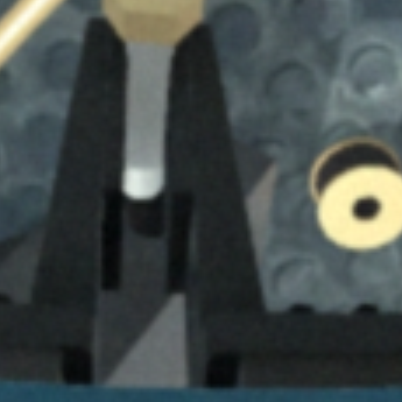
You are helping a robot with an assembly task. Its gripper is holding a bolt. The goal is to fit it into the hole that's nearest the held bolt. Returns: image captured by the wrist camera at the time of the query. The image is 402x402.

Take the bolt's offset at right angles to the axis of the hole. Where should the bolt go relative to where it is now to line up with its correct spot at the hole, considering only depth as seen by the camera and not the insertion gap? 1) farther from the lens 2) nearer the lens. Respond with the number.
1
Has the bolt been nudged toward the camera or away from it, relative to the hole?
Toward it
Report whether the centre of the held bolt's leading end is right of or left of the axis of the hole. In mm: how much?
2.7 mm left
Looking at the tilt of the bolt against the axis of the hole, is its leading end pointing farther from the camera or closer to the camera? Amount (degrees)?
0°
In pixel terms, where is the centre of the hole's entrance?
x=153, y=214
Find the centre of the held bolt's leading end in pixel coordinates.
x=141, y=183
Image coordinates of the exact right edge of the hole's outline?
x=184, y=215
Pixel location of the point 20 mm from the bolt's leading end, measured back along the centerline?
x=146, y=105
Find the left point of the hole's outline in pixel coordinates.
x=123, y=212
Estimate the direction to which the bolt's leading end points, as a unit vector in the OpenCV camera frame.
[-0.10, 0.79, 0.60]
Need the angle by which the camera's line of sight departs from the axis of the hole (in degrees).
40
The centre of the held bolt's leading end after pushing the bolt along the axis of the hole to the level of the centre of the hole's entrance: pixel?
x=139, y=251
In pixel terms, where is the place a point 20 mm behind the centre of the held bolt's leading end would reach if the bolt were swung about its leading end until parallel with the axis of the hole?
x=143, y=106
